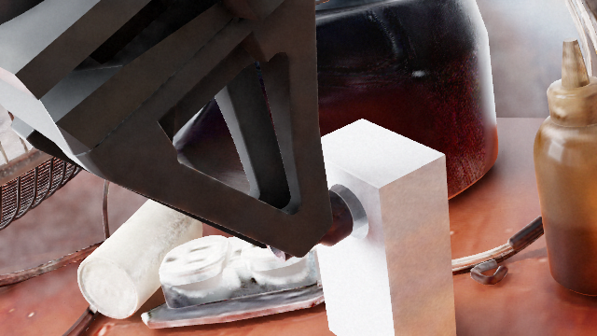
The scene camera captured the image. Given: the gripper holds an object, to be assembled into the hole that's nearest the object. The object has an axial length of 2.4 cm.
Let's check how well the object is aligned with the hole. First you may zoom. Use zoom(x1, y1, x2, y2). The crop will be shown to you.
zoom(290, 140, 410, 260)
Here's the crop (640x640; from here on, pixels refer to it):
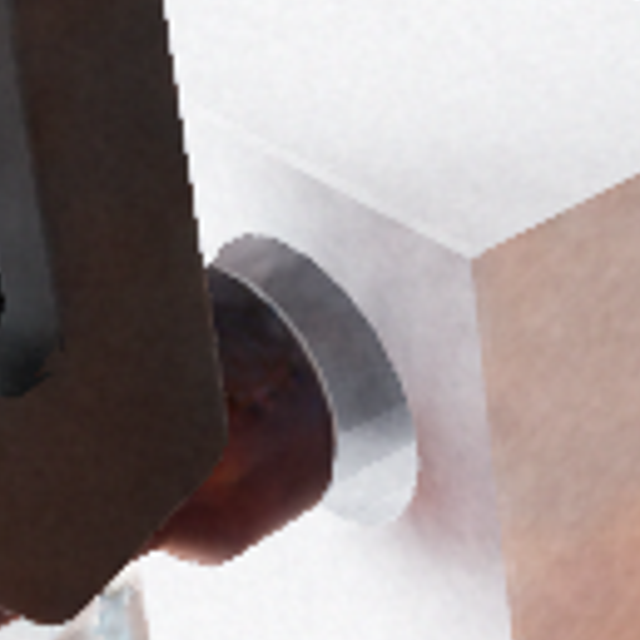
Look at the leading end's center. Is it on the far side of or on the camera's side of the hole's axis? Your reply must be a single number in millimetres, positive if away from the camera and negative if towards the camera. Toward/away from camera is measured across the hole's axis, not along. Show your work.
Leading end at (260, 374), hole at (309, 379)
Gap along the axis ≈ 3.2 mm
Pushed straight in, it lands at (304, 352)
Its miss has a component of 8.4 px towards the camera
Scale that way ≈ 8.46 px/mm
Offset = 8.4 / 8.46 = 1.0 mm
Final answer: -1.0
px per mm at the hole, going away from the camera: 8.4
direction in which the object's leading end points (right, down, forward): [0.80, -0.41, 0.44]
